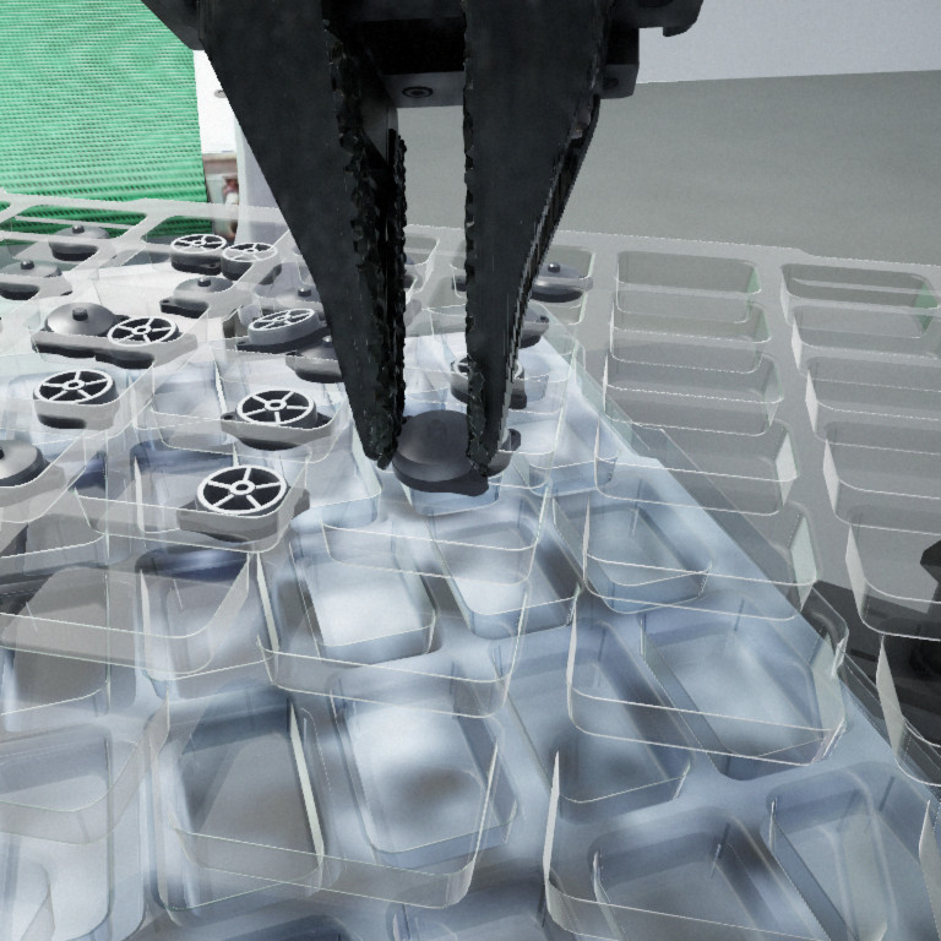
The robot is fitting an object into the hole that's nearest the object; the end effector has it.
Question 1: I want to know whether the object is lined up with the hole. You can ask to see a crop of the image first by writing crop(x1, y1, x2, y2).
crop(260, 320, 650, 710)
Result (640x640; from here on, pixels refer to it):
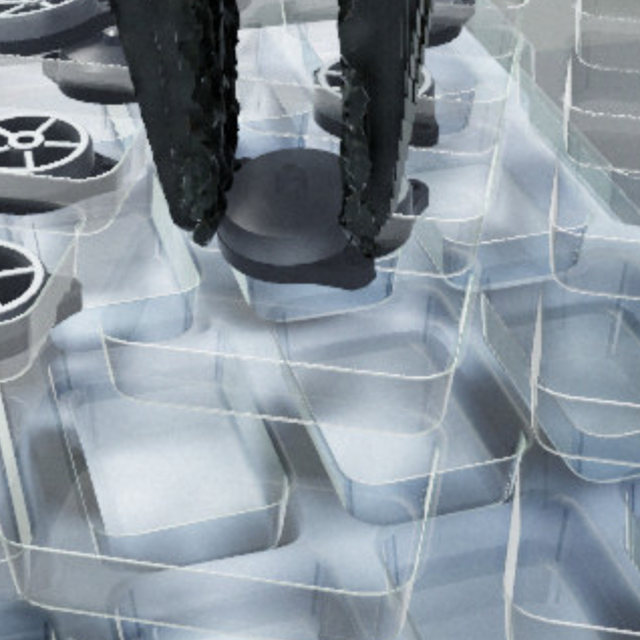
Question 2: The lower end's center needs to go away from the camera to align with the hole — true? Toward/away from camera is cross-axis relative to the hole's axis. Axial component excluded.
no
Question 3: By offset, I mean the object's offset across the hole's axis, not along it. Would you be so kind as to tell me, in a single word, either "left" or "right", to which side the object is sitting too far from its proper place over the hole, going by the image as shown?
right
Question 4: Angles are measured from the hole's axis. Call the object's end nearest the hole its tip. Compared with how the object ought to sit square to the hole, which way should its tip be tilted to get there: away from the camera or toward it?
Toward it
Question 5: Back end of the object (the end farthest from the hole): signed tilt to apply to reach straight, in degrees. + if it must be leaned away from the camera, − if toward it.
7.7°
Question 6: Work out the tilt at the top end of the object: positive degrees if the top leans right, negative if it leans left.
-6.0°
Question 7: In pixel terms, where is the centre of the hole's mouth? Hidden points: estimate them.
[290, 290]
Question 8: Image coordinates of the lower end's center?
[297, 229]
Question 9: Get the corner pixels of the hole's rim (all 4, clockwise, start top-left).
[148, 213], [479, 249], [454, 379], [84, 335]
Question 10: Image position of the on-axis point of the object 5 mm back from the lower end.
[292, 197]
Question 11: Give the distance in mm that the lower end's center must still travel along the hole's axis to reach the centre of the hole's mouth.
5.7 mm
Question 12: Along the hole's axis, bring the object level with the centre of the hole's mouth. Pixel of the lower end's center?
[297, 269]
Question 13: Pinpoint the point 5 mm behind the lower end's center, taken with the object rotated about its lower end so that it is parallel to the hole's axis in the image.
[297, 193]
